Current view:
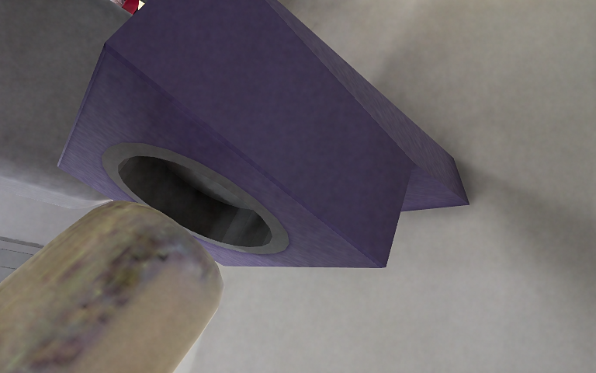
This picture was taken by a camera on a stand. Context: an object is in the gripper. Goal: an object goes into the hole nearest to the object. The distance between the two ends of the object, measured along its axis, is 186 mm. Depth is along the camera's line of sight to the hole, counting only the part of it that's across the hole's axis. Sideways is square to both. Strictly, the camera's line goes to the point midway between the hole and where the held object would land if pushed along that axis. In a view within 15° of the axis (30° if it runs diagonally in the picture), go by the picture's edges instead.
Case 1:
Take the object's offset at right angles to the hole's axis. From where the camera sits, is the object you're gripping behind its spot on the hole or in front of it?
Behind
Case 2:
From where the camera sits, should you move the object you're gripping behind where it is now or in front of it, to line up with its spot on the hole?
In front
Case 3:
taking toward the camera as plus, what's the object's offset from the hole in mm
-2.6 mm
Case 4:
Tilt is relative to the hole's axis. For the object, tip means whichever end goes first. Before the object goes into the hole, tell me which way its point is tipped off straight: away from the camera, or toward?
Away
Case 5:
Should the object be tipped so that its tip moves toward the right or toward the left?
Its tip should move toward the left.
